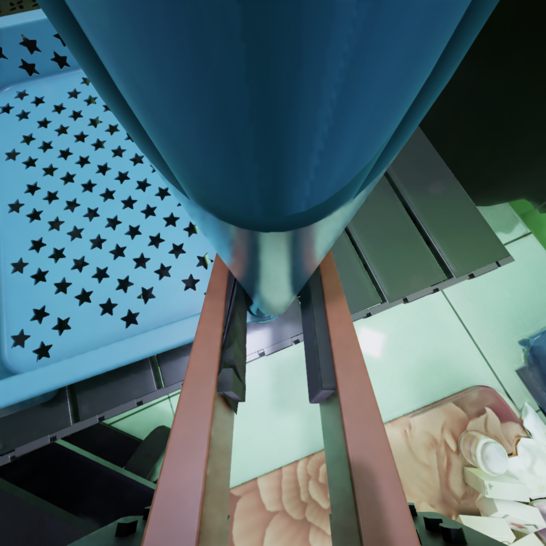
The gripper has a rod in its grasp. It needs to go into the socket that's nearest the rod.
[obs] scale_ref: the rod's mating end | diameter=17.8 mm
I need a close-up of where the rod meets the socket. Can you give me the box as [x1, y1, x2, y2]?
[230, 240, 330, 340]
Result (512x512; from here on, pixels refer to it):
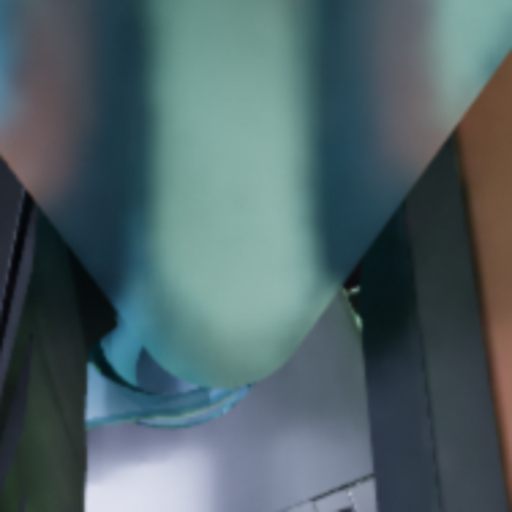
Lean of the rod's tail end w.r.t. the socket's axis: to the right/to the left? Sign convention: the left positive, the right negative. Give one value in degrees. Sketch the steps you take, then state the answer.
Bottom at [221, 298]
50 mm back along its center line: [219, 170]
If it were straight, that would be at [223, 155]
The difference has a component of 4.1 px to the left
At about 17.18 px/mm, that's 4.1 / 17.18 = 0.2 mm
Its tail end leans asin(0.2 / 50) = 0° that way
Answer: 0
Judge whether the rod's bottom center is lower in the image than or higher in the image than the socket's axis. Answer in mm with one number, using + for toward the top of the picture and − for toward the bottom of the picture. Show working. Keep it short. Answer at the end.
Bottom at [221, 298], socket at [163, 295]
Gap along the axis ≈ 1.9 mm
Pushed straight in, it lands at [221, 302]
Its miss has a component of 6.8 px toward the bottom of the picture
Scale that way ≈ 9.98 px/mm
Offset = 6.8 / 9.98 = 0.7 mm
Answer: -0.7
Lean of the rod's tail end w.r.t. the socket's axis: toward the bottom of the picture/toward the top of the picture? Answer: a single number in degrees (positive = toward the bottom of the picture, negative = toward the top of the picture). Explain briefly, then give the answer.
Bottom at [221, 298]
50 mm back along its center line: [219, 170]
If it were straight, that would be at [223, 155]
The difference has a component of 15.4 px toward the bottom of the picture
At about 16.51 px/mm, that's 15.4 / 16.51 = 0.9 mm
Its tail end leans asin(0.9 / 50) = 1° that way, so its bottom points toward the top of the picture
Answer: 1
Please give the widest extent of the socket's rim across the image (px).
197
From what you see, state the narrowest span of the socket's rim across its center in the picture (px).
191
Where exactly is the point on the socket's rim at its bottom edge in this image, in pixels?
[161, 394]
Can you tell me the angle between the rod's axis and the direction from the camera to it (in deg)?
9
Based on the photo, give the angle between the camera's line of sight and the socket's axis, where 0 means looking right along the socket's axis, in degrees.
10
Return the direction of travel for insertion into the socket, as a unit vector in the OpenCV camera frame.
[0.00, 0.27, 0.96]
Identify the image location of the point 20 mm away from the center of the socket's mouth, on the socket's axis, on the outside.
[152, 254]
